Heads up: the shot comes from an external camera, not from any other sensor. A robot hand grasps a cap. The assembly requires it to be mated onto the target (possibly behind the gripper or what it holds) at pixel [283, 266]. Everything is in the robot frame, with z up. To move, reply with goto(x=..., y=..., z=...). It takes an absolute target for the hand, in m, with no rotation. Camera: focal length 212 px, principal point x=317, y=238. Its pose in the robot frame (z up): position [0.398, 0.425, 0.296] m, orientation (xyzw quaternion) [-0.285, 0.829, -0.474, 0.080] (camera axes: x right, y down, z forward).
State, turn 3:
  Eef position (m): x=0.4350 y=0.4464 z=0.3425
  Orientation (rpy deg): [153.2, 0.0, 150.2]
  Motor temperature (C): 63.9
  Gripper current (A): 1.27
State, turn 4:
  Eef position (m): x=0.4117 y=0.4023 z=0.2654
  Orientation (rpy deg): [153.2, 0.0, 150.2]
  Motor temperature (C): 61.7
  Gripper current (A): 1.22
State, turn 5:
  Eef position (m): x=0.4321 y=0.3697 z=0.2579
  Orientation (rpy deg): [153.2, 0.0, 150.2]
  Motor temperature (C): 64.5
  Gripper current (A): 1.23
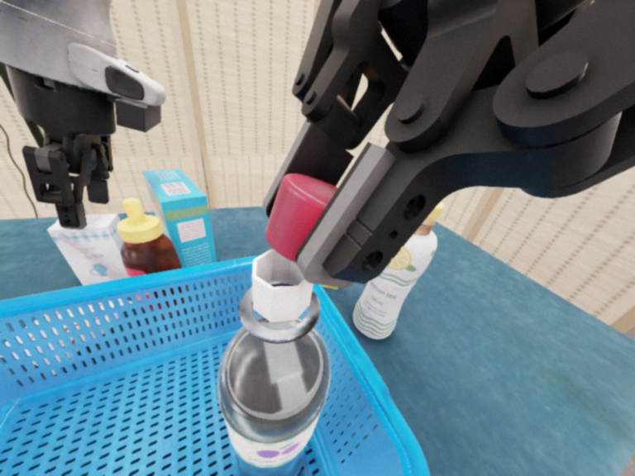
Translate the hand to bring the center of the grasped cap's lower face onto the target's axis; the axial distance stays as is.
goto(x=0.4361, y=0.3761, z=0.2579)
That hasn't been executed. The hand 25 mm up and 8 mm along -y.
goto(x=0.4321, y=0.3617, z=0.2829)
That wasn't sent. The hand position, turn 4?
x=0.4117 y=0.4023 z=0.2654
